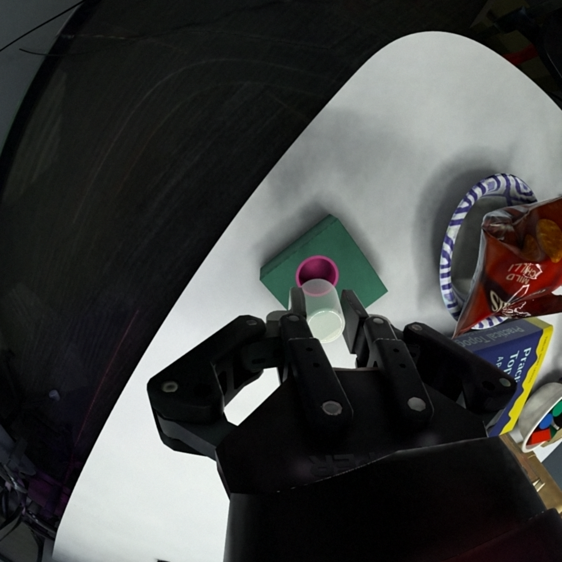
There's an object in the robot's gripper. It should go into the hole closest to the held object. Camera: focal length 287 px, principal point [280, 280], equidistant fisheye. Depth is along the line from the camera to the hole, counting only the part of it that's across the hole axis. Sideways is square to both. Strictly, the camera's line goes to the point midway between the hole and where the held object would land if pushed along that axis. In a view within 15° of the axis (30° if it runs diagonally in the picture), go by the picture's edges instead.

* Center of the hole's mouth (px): [317, 276]
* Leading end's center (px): [316, 298]
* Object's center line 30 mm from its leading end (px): [323, 321]
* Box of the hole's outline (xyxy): [298, 258, 335, 293]
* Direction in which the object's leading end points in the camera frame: [-0.01, -0.37, 0.93]
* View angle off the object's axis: 26 degrees
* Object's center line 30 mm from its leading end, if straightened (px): [325, 320]
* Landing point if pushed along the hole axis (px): [308, 279]
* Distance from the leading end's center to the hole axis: 0.68 cm
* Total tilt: 3 degrees
